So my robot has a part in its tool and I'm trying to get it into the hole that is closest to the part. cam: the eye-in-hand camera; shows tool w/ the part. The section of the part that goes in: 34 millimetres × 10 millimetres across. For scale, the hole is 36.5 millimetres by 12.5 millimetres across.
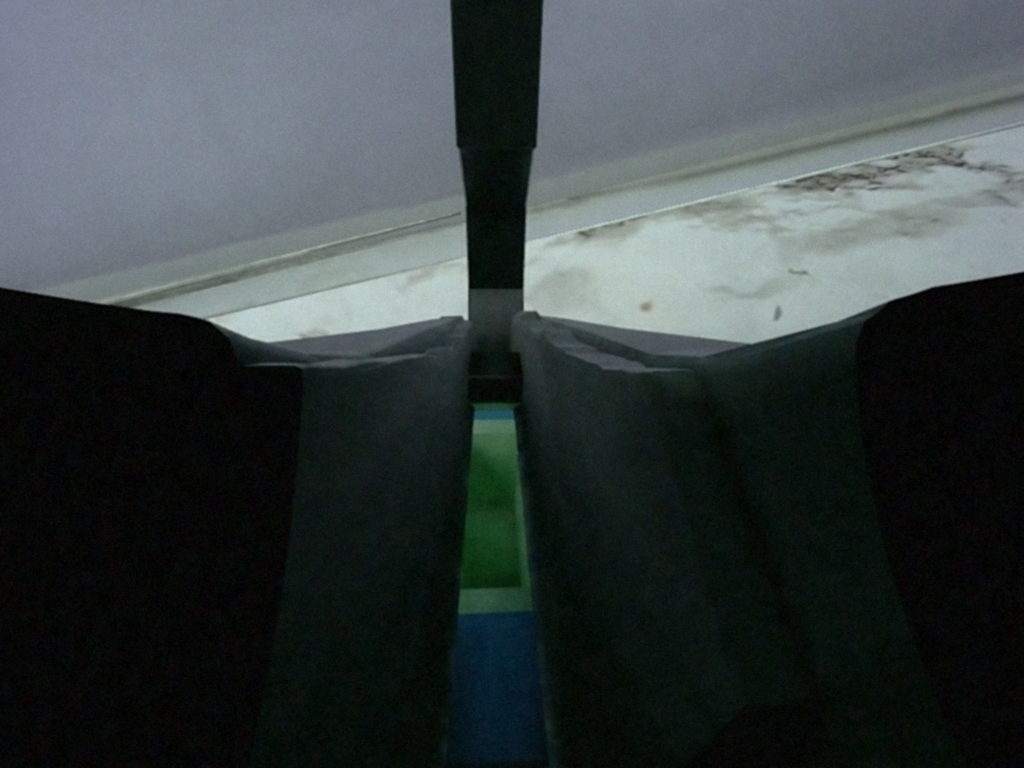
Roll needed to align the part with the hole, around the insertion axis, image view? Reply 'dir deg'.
ccw 2
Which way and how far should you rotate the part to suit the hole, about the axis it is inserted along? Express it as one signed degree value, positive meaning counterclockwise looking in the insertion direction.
+2°
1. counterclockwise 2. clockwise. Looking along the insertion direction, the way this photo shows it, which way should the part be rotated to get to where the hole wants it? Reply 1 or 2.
1
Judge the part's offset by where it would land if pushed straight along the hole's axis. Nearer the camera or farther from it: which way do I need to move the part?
Nearer the camera.
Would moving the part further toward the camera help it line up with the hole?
Yes
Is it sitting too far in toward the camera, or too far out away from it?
Too far out away from it
